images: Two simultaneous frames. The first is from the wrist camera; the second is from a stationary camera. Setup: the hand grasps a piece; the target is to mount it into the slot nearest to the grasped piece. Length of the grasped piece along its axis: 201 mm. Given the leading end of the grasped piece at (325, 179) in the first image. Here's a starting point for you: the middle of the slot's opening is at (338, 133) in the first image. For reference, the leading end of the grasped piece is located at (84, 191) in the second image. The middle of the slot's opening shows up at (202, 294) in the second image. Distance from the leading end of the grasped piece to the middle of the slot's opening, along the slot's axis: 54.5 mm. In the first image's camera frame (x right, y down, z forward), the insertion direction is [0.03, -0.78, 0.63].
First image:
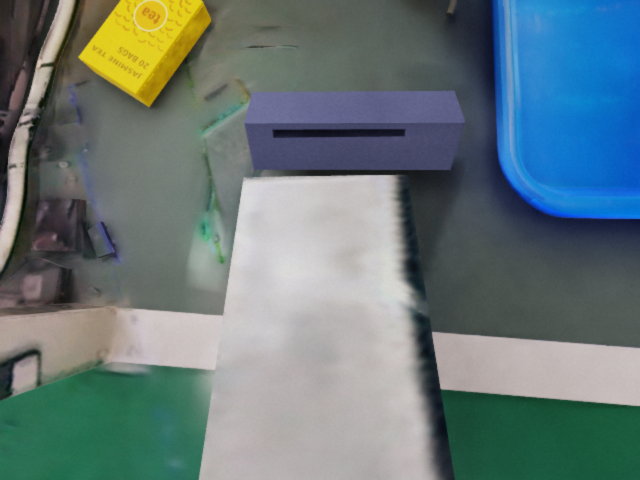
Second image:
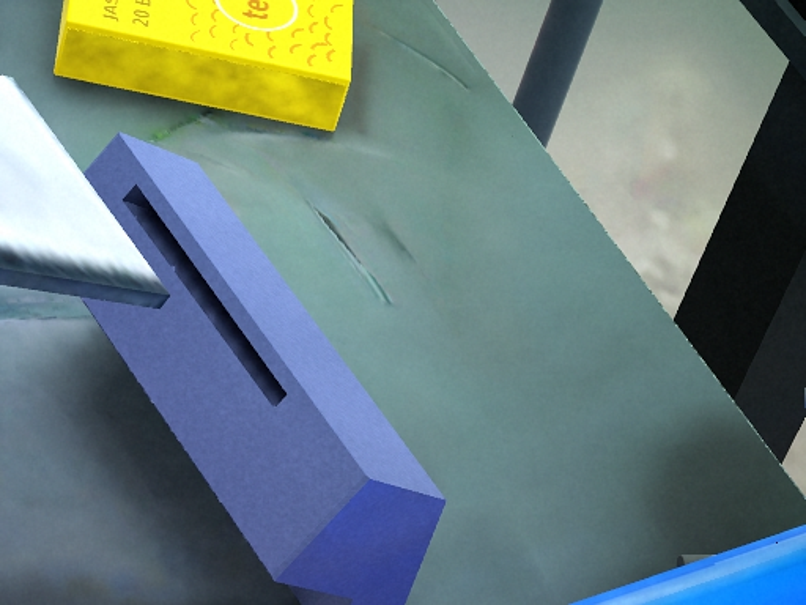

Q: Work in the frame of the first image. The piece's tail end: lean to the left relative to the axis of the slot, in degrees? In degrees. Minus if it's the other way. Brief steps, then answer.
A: Leading end at (325, 179)
50 mm back along its center line: (325, 270)
If it were straight, that would be at (322, 263)
The difference has a component of 3.0 px to the right
At about 2.45 px/mm, that's 3.0 / 2.45 = 1.2 mm
Its tail end leans asin(1.2 / 50) = 1° that way, so its leading end points to the left
So: -1

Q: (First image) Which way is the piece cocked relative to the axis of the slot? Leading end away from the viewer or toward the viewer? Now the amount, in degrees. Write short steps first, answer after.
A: Leading end at (325, 179)
50 mm back along its center line: (325, 270)
If it were straight, that would be at (322, 263)
The difference has a component of 8.2 px away from the viewer
At about 1.41 px/mm, that's 8.2 / 1.41 = 5.8 mm
Its tail end leans asin(5.8 / 50) = 7° that way, so its leading end points toward the viewer
So: 7 degrees toward

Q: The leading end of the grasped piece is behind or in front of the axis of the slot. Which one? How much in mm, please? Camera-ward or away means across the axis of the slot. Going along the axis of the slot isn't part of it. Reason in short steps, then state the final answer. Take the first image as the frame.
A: The first image: leading end at (325, 179), slot at (338, 133)
The second image: leading end at (84, 191), slot at (202, 294)
Let g be the gap along the axis, d the offset away from the first image's camera, and s the offset to the right in the first image
s ≈ -6.7 mm
In the first image it looks 21.3 mm out along the axis: 0.58 g + 0.81 d + 0.02 s = 21.3
In the second image it looks -14.1 mm across the axis (down is positive): 0.87 d + 0.49 s = -14.1
Solving: g = 54.3 mm, d = -12.4 mm
So: 12.4 mm in front
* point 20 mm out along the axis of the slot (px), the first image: (338, 154)
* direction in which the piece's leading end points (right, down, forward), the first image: [0.01, -0.84, 0.54]
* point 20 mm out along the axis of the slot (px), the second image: (153, 277)
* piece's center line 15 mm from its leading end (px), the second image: (39, 183)
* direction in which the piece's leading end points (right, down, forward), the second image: [0.61, 0.11, 0.78]
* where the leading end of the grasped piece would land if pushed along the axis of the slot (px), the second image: (221, 242)
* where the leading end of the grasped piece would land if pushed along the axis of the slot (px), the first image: (327, 115)
